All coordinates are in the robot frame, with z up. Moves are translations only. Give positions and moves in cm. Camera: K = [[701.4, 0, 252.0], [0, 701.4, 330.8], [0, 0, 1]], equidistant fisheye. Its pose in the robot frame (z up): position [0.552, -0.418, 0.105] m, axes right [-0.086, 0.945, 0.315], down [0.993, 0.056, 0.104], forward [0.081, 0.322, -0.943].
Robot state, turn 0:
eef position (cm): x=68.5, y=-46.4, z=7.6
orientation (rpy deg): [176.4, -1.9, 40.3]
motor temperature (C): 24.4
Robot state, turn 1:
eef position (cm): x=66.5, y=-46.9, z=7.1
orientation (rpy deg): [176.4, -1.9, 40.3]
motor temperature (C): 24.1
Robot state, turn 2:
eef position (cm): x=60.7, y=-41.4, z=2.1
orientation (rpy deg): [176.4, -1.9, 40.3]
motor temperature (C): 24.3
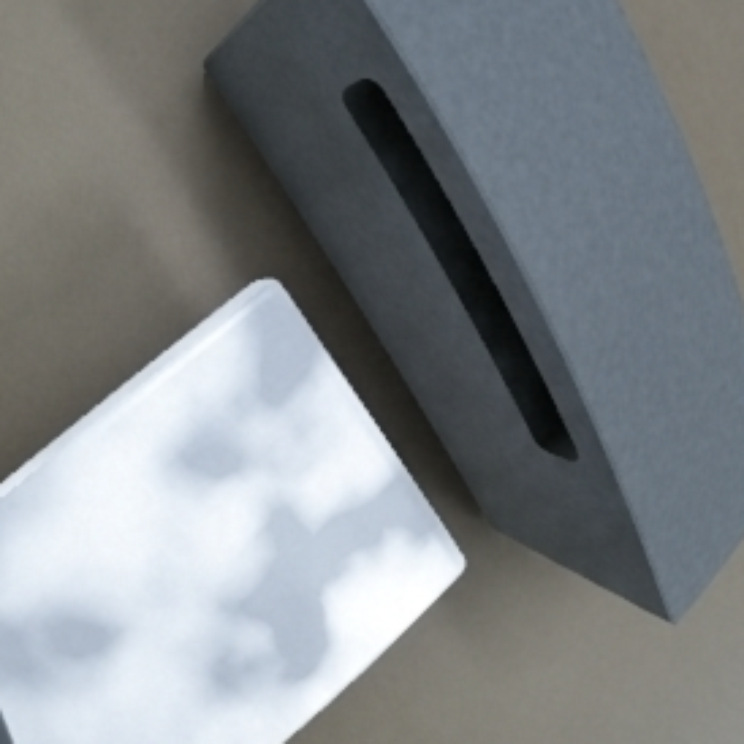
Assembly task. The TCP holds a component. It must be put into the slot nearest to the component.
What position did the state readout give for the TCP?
x=60.7, y=-41.4, z=2.1
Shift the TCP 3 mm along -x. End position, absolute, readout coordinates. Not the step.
x=60.4, y=-41.4, z=2.1
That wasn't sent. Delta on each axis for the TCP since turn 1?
x=-5.8, y=5.5, z=-5.0
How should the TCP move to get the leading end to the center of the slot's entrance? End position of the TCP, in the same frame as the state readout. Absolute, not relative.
x=58.7, y=-41.0, z=3.3
